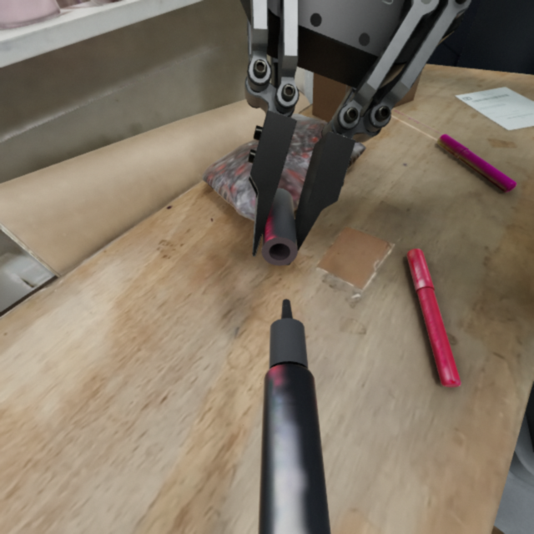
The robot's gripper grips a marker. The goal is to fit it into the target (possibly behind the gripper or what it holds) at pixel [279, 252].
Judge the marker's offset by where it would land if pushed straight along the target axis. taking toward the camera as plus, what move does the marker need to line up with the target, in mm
+6 mm
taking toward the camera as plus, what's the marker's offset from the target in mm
-6 mm
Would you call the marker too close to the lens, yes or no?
No
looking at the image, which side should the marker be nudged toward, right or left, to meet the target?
left
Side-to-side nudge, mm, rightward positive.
-2 mm
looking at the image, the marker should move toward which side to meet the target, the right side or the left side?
the left side
